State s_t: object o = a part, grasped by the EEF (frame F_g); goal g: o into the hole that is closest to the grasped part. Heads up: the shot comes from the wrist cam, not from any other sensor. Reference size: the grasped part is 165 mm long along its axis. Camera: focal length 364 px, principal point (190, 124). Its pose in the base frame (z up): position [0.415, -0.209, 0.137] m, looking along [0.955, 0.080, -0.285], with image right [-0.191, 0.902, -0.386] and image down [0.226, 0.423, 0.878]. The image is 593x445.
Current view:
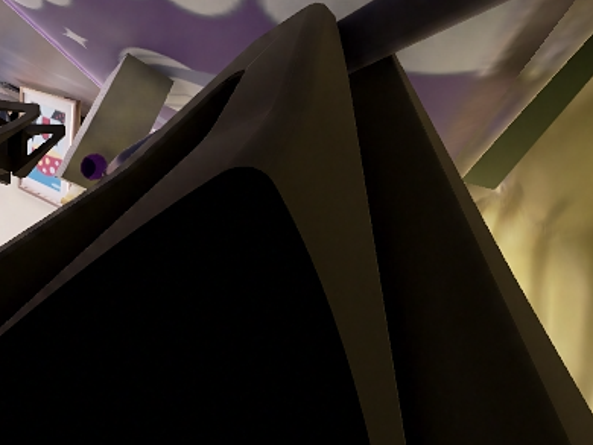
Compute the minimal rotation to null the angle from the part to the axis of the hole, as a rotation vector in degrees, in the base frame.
[3, 14, 4]

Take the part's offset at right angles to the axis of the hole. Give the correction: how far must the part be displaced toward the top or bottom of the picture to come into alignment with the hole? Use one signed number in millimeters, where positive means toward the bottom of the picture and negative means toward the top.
-2.7 mm

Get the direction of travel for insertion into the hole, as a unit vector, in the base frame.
[0.97, -0.23, 0.00]

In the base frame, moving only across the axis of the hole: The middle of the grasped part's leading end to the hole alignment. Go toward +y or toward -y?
-y

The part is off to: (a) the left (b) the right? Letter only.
b

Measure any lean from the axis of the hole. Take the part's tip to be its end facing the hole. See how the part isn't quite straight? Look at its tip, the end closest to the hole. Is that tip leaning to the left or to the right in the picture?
Left

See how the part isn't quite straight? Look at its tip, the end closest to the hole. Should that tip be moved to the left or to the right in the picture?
Right

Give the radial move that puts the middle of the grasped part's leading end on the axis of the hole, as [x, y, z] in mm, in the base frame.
[-0.8, -3.6, -1.2]

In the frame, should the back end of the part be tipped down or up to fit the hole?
down

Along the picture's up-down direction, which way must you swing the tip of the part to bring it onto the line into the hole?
Upward

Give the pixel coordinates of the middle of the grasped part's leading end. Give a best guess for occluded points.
(103, 174)

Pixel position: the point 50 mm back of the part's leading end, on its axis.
(176, 135)

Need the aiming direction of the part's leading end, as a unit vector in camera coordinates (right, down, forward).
[-0.54, 0.29, 0.79]

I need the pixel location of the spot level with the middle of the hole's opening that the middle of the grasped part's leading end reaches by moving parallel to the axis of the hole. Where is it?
(102, 174)

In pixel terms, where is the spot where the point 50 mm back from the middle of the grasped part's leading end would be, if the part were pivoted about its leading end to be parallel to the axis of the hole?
(143, 175)
